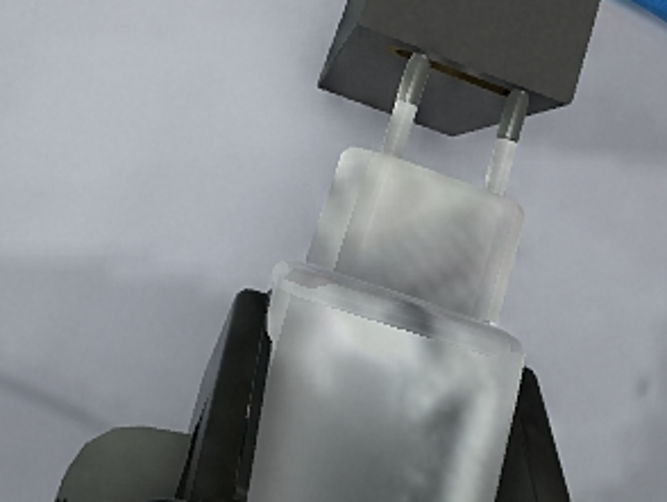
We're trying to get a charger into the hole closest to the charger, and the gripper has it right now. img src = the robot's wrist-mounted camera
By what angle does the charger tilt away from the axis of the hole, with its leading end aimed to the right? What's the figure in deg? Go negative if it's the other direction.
-0.9
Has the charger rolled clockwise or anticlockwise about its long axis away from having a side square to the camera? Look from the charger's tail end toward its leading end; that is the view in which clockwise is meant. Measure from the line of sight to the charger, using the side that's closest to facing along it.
clockwise
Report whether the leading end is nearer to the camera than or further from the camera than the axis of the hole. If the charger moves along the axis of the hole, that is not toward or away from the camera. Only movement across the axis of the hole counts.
nearer
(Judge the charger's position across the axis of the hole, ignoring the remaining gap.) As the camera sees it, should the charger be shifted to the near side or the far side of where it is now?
the far side
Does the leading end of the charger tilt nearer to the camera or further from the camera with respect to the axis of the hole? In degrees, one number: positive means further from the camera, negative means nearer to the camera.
0.9
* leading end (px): (471, 72)
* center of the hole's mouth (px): (456, 73)
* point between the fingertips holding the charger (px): (368, 365)
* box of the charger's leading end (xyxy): [410, 48, 533, 94]
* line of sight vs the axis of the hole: 75.7°
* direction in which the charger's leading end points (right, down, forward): [0.30, -0.93, 0.23]
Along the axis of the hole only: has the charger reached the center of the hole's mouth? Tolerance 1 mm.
yes
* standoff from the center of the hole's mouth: 0.05 cm
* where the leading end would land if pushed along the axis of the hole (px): (472, 69)
